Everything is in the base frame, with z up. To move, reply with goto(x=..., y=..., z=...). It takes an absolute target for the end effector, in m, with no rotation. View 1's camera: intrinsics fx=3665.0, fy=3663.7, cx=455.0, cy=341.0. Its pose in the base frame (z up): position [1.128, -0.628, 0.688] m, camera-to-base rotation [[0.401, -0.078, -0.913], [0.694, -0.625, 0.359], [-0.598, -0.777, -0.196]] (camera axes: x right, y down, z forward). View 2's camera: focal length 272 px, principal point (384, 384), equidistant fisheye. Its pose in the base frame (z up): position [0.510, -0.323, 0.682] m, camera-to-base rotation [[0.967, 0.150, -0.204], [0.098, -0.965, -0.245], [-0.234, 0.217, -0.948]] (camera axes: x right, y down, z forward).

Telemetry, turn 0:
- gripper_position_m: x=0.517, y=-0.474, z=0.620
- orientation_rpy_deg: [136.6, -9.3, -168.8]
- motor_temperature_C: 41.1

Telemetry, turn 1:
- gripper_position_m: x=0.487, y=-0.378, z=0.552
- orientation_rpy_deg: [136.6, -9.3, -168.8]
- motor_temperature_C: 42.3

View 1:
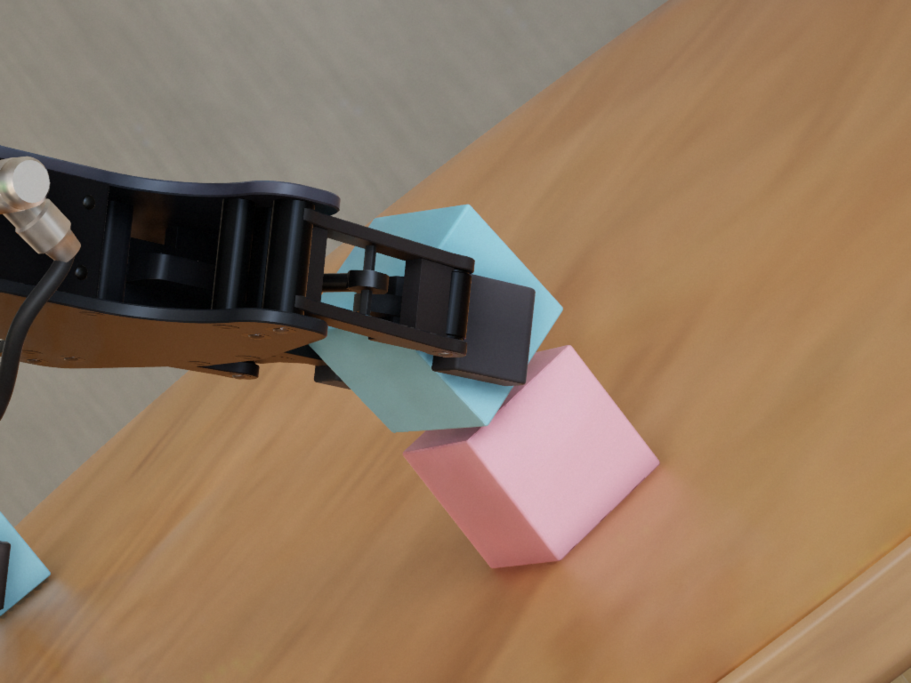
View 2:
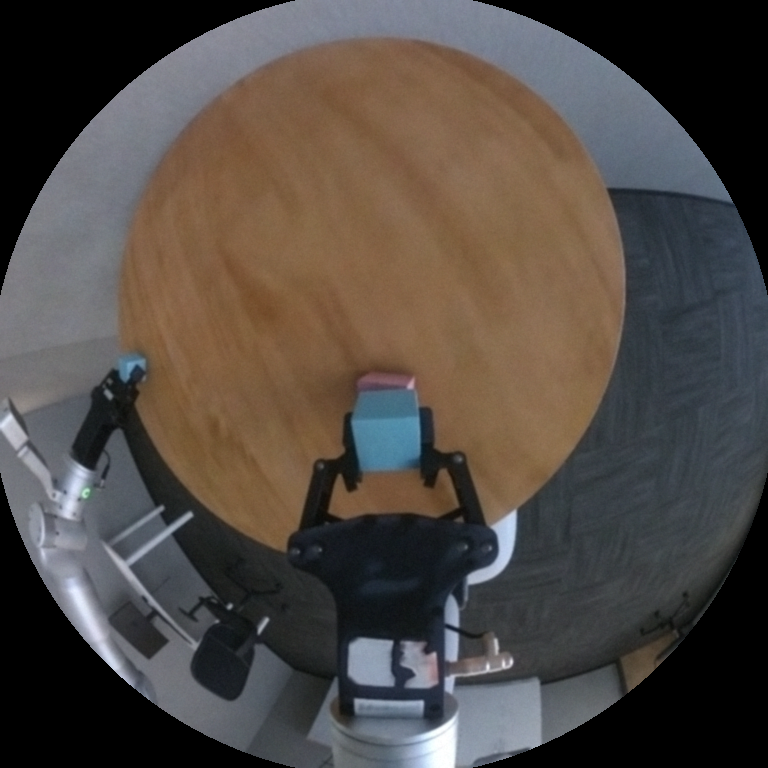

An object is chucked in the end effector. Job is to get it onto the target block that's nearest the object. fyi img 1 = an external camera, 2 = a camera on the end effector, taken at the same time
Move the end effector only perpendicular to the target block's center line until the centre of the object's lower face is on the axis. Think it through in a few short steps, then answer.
Now at x=0.487, y=-0.378, z=0.552
Move by x=-0.007, y=0.000, z=0.000
x: 0.487 - 0.007 = 0.480
y: -0.378 + 0.000 = -0.378
z: 0.552 + 0.000 = 0.552
Answer: goto(x=0.480, y=-0.378, z=0.552)

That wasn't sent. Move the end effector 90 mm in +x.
goto(x=0.577, y=-0.378, z=0.552)

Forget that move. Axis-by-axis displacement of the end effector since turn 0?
x=-0.030, y=0.096, z=-0.068
